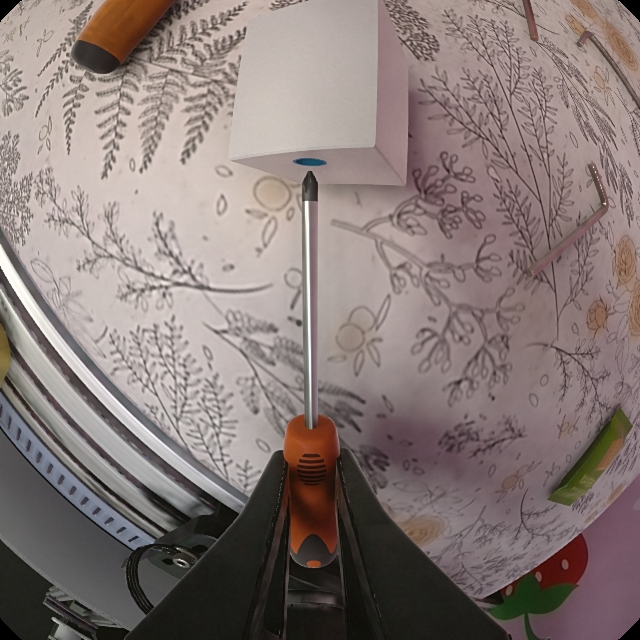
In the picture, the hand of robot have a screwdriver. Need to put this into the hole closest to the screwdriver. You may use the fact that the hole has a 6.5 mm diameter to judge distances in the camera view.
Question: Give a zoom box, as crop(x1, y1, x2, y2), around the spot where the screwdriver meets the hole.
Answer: crop(240, 140, 370, 270)
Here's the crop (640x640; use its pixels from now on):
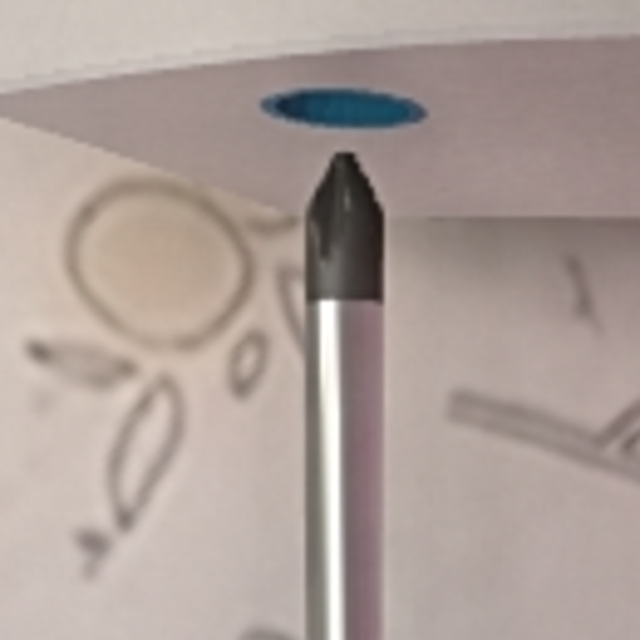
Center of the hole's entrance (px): (343, 109)
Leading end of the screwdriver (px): (344, 153)
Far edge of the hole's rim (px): (342, 125)
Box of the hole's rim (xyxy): [274, 92, 411, 125]
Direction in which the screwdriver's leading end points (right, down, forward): [0.01, -0.95, -0.30]
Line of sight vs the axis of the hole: 75.7°
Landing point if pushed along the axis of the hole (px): (346, 125)

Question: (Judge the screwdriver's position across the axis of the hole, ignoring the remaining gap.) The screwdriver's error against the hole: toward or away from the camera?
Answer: Away

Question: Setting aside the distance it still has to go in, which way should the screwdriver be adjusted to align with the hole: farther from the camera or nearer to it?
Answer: Nearer

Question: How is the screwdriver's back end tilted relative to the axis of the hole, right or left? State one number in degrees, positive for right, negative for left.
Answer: +3.2
